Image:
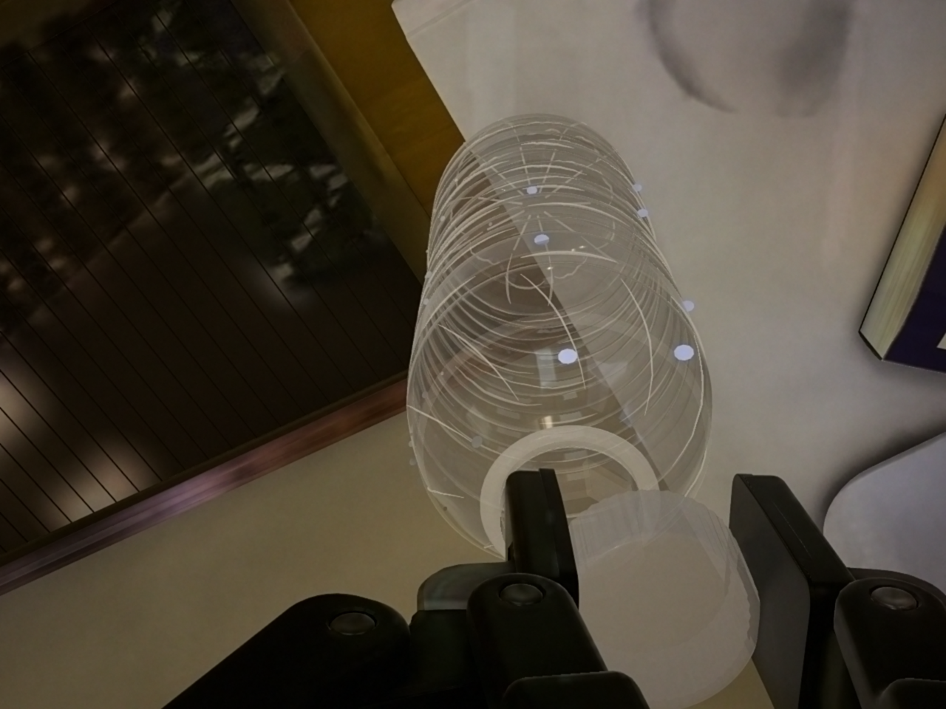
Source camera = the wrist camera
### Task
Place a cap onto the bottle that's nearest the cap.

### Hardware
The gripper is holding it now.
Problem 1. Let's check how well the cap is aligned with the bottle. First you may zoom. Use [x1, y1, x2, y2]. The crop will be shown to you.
[440, 299, 850, 709]
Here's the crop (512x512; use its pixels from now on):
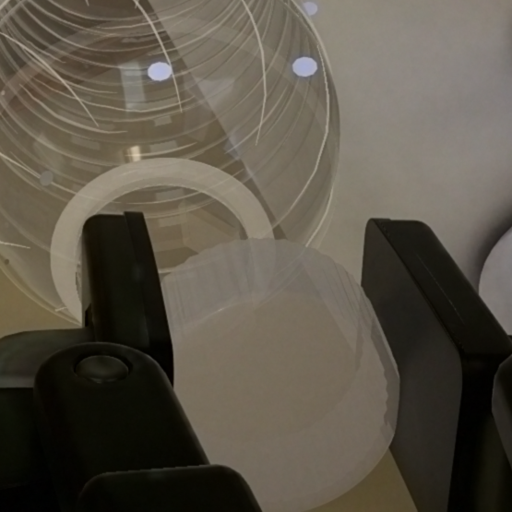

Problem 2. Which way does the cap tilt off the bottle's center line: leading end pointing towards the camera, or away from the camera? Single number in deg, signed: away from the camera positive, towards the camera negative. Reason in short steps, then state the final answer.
Leading end at (255,348)
10 mm back along its center line: (268,393)
If it were straight, that would be at (266,403)
The difference has a component of 9.0 px towards the camera
At about 7.09 px/mm, that's 9.0 / 7.09 = 1.3 mm
Its rear end leans asin(1.3 / 10) = 7° that way, so its leading end points away from the camera
Final answer: +7

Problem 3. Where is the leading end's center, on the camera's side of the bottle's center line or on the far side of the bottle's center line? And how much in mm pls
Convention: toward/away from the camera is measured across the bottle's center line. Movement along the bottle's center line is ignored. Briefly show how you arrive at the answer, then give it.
Leading end at (255,348), bottle at (168,311)
Gap along the axis ≈ 18.9 mm
Pushed straight on, it lands at (237,259)
Its miss has a component of 41.9 px towards the camera
Scale that way ≈ 6.28 px/mm
Offset = 41.9 / 6.28 = 6.7 mm
Final answer: Camera's side, 6.7 mm

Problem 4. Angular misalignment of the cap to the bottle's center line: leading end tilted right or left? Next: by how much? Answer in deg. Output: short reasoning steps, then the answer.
Leading end at (255,348)
10 mm back along its center line: (268,393)
If it were straight, that would be at (266,403)
The difference has a component of 3.2 px right
At about 8.98 px/mm, that's 3.2 / 8.98 = 0.4 mm
Its rear end leans asin(0.4 / 10) = 2° that way, so its leading end points left
Final answer: Left, 2°

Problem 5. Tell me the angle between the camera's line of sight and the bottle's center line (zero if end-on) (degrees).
36°

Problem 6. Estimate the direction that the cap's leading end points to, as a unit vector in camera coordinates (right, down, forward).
[0.00, -0.31, 0.95]

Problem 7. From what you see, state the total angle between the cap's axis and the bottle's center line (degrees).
8°
